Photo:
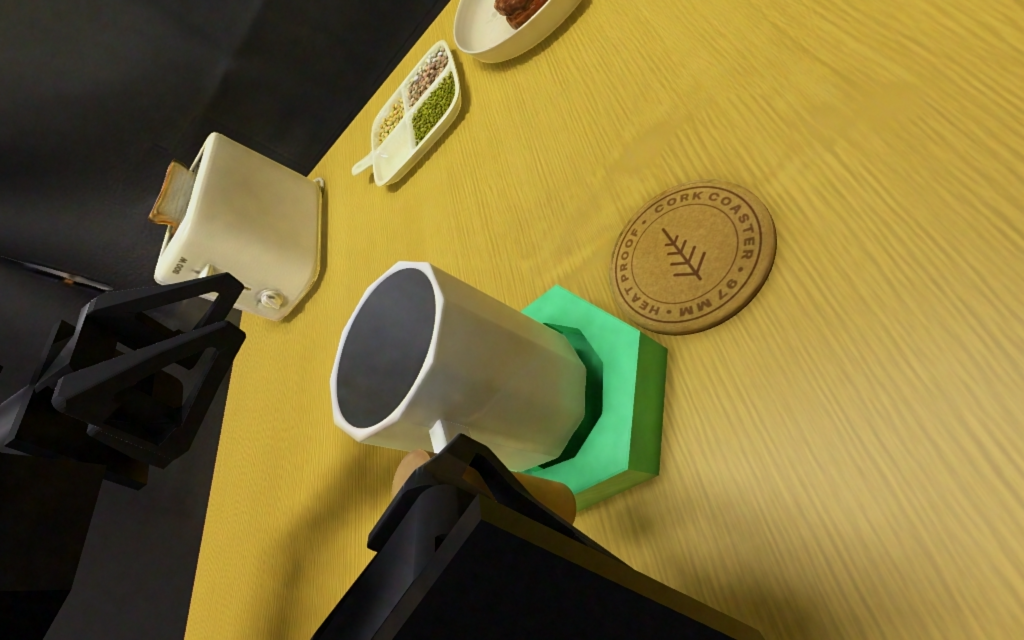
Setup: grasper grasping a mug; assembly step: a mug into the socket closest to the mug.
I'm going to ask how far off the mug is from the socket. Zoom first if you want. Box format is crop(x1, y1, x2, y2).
crop(240, 200, 650, 610)
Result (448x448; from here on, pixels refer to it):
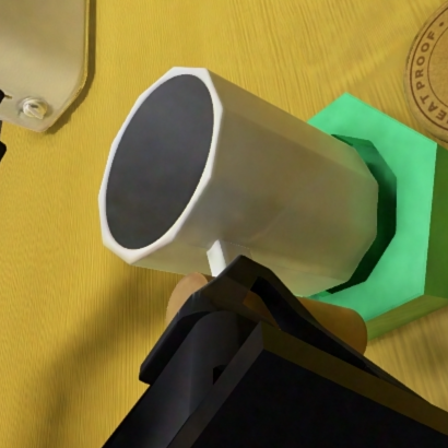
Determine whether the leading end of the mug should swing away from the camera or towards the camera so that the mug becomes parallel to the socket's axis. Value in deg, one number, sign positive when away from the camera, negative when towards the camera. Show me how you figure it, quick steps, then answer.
Leading end at (317, 216)
50 mm back along its center line: (250, 192)
If it were straight, that would be at (250, 194)
The difference has a component of 0.8 px away from the camera
At about 1.38 px/mm, that's 0.8 / 1.38 = 0.6 mm
Its rear end leans asin(0.6 / 50) = 1° that way, so its leading end points towards the camera
Answer: 1
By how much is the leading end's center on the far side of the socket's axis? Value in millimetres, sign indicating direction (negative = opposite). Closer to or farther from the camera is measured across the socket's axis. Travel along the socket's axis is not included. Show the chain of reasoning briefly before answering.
Leading end at (317, 216), socket at (327, 210)
Gap along the axis ≈ 1.6 mm
Pushed straight in, it lands at (319, 216)
Its miss has a component of 6.4 px away from the camera
Scale that way ≈ 1.41 px/mm
Offset = 6.4 / 1.41 = 4.5 mm
Answer: 4.5
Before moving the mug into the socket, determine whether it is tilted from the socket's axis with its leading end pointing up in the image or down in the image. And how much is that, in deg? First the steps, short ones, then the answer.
Leading end at (317, 216)
50 mm back along its center line: (250, 192)
If it were straight, that would be at (250, 194)
The difference has a component of 1.8 px up in the image
At about 2.13 px/mm, that's 1.8 / 2.13 = 0.8 mm
Its rear end leans asin(0.8 / 50) = 1° that way, so its leading end points down in the image
Answer: 1 deg down
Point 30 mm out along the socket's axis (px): (290, 198)
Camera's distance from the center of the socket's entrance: 27.3 cm
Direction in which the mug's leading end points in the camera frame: [0.66, 0.34, 0.67]
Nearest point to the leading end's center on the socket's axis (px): (325, 210)
